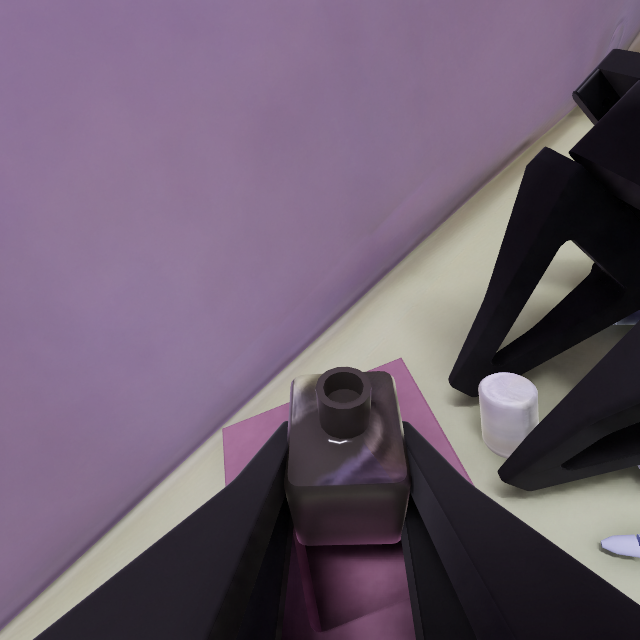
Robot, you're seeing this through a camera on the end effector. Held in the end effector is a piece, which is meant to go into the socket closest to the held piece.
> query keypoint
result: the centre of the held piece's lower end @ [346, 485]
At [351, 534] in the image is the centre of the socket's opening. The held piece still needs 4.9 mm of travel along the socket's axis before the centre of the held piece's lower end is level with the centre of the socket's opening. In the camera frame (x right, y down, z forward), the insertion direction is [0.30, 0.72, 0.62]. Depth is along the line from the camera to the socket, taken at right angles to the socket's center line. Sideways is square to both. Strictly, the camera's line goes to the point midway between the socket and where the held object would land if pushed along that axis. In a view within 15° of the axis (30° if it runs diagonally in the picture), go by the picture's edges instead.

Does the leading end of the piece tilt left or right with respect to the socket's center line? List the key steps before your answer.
Leading end at [346, 485]
30 mm back along its center line: [348, 419]
If it were straight, that would be at [312, 422]
The difference has a component of 31.7 px right
At about 4.4 px/mm, that's 31.7 / 4.4 = 7.2 mm
Its rear end leans asin(7.2 / 30) = 14° that way, so its leading end points left
Answer: Left
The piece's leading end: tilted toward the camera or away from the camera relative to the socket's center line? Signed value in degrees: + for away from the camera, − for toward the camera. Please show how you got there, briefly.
Leading end at [346, 485]
30 mm back along its center line: [348, 419]
If it were straight, that would be at [312, 422]
The difference has a component of 12.6 px toward the camera
At about 3.51 px/mm, that's 12.6 / 3.51 = 3.6 mm
Its rear end leans asin(3.6 / 30) = 7° that way, so its leading end points away from the camera
Answer: +7
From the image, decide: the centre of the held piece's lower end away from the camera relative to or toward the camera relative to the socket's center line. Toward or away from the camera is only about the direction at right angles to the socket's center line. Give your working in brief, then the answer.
Leading end at [346, 485], socket at [351, 534]
Gap along the axis ≈ 4.9 mm
Pushed straight in, it lands at [351, 494]
Its miss has a component of 33.5 px away from the camera
Scale that way ≈ 3.55 px/mm
Offset = 33.5 / 3.55 = 9.4 mm
Answer: Away
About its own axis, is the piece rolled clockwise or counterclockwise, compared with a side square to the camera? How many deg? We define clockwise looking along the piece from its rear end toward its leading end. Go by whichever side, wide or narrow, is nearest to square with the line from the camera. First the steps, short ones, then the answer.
Across its leading end, its midline runs from [299, 486] to [395, 485]
Square to the camera, that would run from [299, 483] to [395, 488]
So it's rolled about 4° counterclockwise
Answer: Counterclockwise, 4 degrees
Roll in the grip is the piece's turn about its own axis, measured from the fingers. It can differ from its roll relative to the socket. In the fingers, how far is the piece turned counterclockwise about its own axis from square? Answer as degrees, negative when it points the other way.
+1
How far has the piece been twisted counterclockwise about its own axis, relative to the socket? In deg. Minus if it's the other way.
-13
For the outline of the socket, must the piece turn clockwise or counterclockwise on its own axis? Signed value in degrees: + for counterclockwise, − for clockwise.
+13
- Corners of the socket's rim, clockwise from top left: [286, 492], [383, 454], [437, 587], [311, 636]
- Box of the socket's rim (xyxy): [286, 454, 437, 636]
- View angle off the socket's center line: 26 degrees
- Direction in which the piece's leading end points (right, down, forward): [0.03, 0.76, 0.65]
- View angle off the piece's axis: 28 degrees
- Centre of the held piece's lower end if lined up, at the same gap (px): [347, 526]
